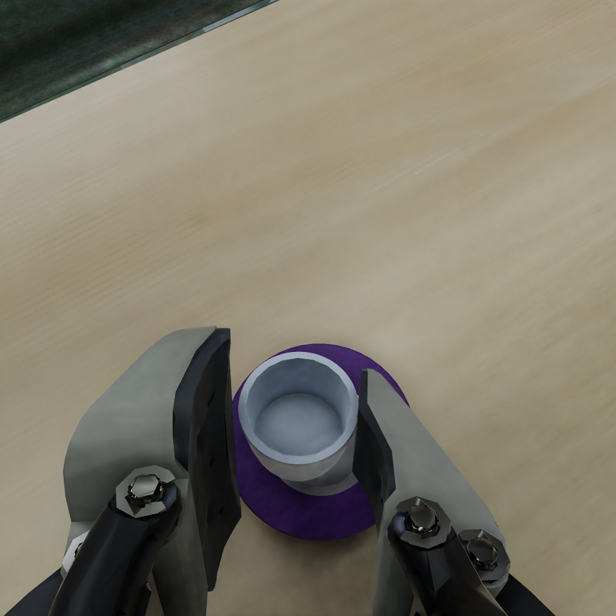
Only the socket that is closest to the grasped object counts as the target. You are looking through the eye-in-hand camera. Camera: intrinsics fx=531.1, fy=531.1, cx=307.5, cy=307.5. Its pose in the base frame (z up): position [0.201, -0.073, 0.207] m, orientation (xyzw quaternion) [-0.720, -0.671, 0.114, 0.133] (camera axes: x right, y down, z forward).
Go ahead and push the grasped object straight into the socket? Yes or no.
No. Swing the grasped object's tail end 13° down in the image, pivoting on its lower end. Move the grasped object 6 mm right and 2 mm up in the image. Then push it straight in.

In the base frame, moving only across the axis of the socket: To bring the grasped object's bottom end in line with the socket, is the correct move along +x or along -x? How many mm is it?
1 mm -x

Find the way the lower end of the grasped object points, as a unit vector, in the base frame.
[0.23, -0.02, -0.97]

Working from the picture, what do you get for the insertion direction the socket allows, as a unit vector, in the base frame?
[0.00, 0.00, -1.00]

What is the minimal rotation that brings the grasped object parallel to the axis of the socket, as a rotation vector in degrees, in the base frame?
[1, 13, 0]

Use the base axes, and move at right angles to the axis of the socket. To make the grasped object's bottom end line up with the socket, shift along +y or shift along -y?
+y

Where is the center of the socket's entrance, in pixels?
(320, 435)

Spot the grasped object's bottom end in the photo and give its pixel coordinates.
(298, 437)

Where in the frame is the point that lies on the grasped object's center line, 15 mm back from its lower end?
(298, 416)

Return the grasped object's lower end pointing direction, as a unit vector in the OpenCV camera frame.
[-0.01, 0.55, 0.83]

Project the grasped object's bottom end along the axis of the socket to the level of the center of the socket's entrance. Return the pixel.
(298, 441)
